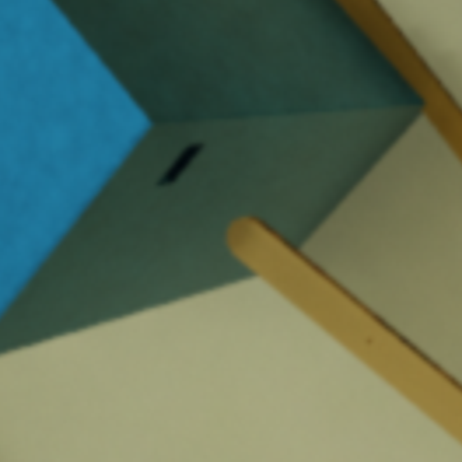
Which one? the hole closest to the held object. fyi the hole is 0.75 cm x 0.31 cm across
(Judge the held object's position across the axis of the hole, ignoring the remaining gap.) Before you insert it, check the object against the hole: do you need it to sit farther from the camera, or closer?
Closer
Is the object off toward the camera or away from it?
away
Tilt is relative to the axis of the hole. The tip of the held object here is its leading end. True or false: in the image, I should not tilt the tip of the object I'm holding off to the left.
True
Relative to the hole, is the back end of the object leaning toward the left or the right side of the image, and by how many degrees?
Toward the right side, 10 degrees
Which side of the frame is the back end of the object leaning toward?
Right
